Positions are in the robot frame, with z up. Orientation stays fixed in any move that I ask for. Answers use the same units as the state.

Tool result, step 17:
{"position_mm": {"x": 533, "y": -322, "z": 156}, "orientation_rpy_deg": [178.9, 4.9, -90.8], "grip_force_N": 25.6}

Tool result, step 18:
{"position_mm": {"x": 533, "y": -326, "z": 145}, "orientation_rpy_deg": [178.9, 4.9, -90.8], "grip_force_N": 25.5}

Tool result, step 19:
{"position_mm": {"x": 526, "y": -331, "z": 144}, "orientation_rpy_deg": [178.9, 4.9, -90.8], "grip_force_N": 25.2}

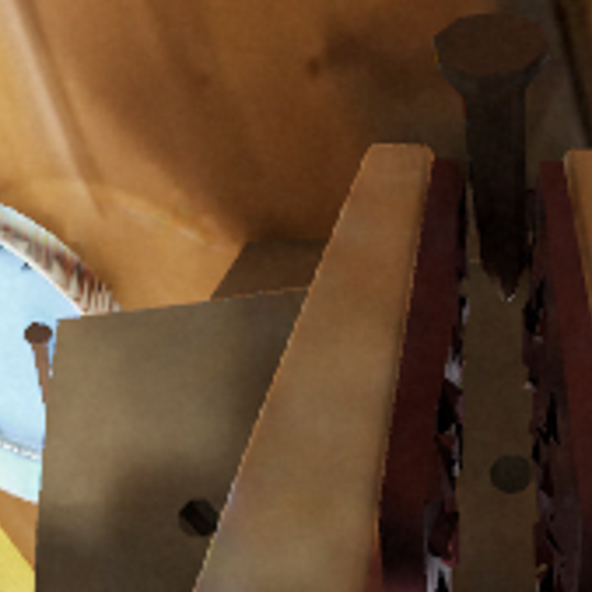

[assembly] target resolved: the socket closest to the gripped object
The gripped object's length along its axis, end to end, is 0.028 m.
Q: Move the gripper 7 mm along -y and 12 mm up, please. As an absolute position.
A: {"x": 526, "y": -338, "z": 156}
